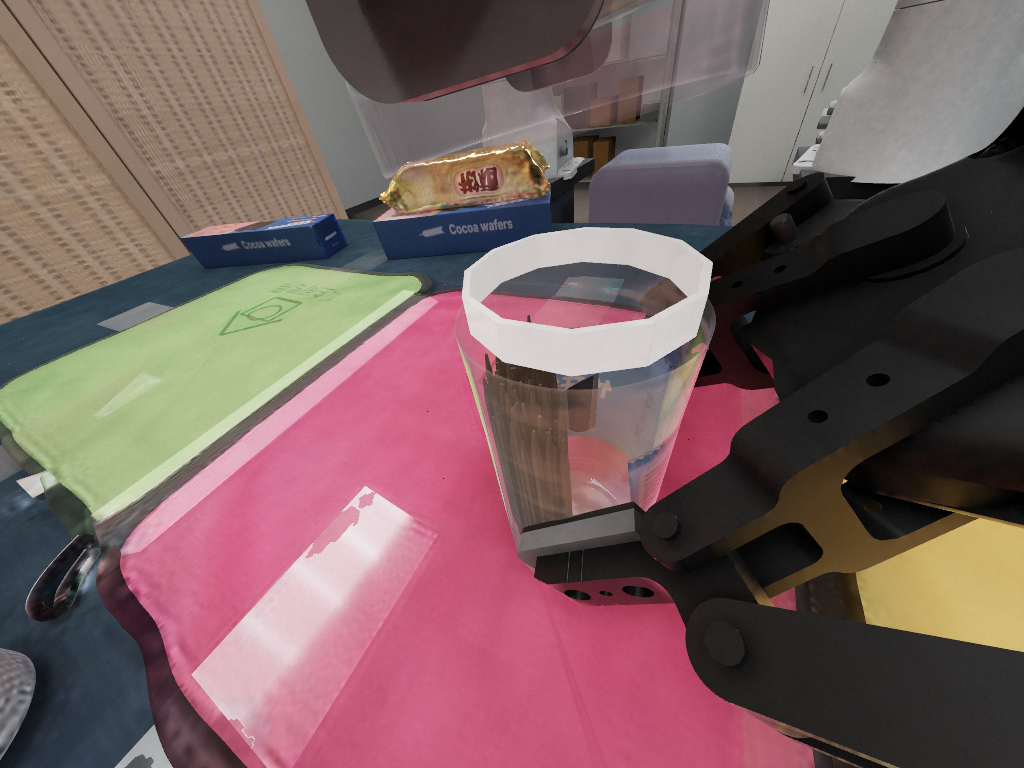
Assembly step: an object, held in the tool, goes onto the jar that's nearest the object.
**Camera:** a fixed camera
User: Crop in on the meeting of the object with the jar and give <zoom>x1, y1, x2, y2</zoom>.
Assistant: <zoom>260, 0, 870, 610</zoom>
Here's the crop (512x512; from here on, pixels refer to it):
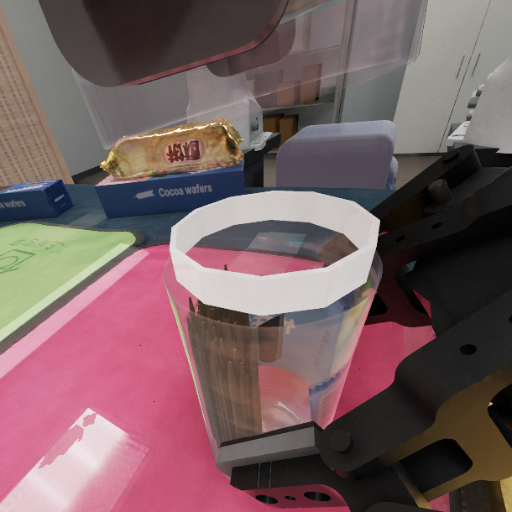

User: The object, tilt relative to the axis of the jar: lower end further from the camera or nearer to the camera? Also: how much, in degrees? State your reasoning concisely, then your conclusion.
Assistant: Lower end at (243, 107)
10 mm back along its center line: (233, 34)
If it were straight, that would be at (240, 32)
The difference has a component of 0.2 px further from the camera
At about 0.63 px/mm, that's 0.2 / 0.63 = 0.3 mm
Its rear end leans asin(0.3 / 10) = 2° that way, so its lower end points nearer to the camera
Answer: Nearer, 2 degrees

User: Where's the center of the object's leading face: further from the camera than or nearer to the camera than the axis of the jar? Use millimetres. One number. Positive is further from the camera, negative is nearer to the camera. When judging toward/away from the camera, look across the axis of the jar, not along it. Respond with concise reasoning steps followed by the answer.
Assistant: Lower end at (243, 107), jar at (267, 223)
Gap along the axis ≈ 22.8 mm
Pushed straight on, it lands at (247, 224)
Its miss has a component of 0.6 px further from the camera
Scale that way ≈ 1.68 px/mm
Offset = 0.6 / 1.68 = 0.4 mm
Answer: +0.4

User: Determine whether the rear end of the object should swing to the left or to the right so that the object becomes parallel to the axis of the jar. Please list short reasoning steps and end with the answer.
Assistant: Lower end at (243, 107)
10 mm back along its center line: (233, 34)
If it were straight, that would be at (240, 32)
The difference has a component of 7.2 px to the left
At about 6.07 px/mm, that's 7.2 / 6.07 = 1.2 mm
Its rear end leans asin(1.2 / 10) = 7° that way, so its lower end points to the right
Answer: Right

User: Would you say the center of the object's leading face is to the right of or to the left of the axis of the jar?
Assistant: Left

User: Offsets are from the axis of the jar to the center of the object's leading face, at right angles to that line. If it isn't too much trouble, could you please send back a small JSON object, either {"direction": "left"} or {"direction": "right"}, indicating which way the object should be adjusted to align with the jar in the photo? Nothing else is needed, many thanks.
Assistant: {"direction": "right"}
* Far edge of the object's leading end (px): (246, 100)
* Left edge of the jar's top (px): (171, 230)
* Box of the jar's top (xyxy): [170, 190, 380, 277]
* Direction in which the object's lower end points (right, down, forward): [0.24, 0.76, 0.61]
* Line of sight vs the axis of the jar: 67 degrees
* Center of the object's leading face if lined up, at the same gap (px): (268, 103)
